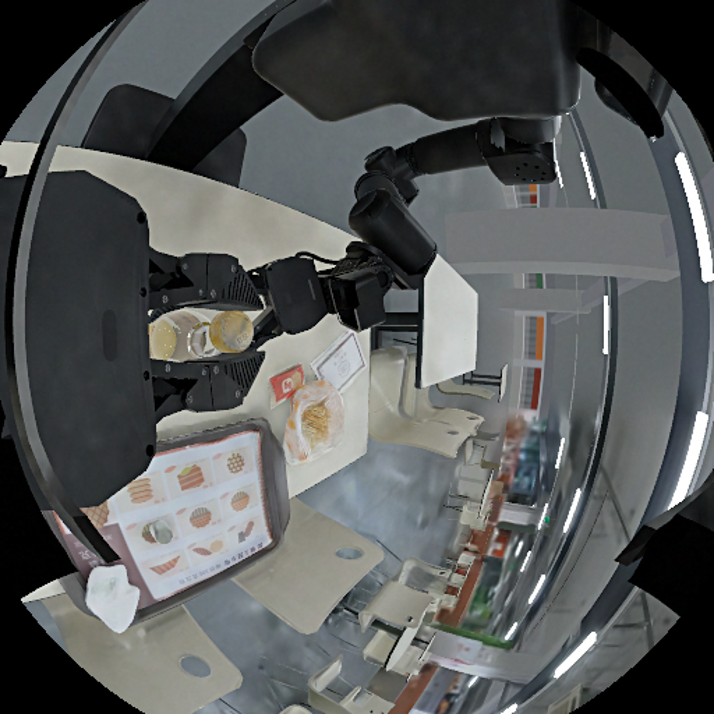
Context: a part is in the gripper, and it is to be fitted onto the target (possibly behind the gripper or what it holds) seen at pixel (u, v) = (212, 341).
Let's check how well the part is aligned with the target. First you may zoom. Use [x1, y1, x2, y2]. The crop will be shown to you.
[150, 270, 290, 410]
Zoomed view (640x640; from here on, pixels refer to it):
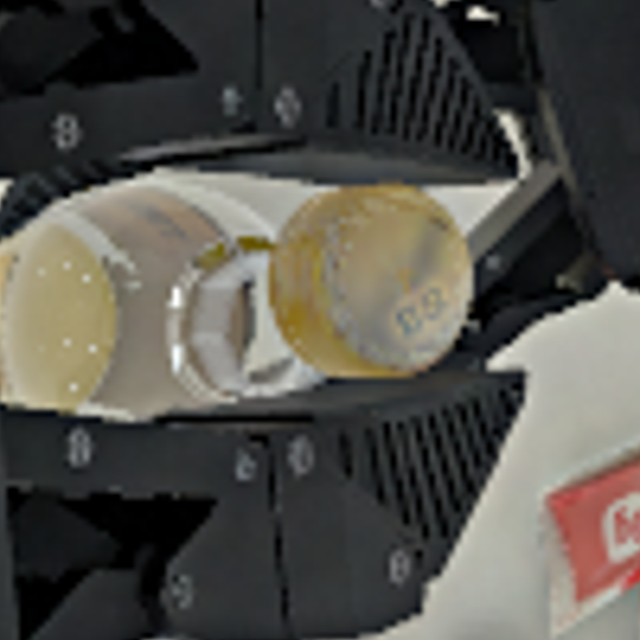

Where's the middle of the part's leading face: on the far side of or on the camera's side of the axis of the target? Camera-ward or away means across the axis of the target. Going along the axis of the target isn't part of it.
far side
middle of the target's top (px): (283, 327)
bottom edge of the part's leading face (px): (347, 376)
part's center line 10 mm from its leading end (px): (378, 281)
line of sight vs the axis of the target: 27°
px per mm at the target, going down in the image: 6.0
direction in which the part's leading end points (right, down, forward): [-0.85, -0.04, 0.52]
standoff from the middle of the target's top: 12.2 mm
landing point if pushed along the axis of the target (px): (310, 284)
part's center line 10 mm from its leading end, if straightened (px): (376, 281)
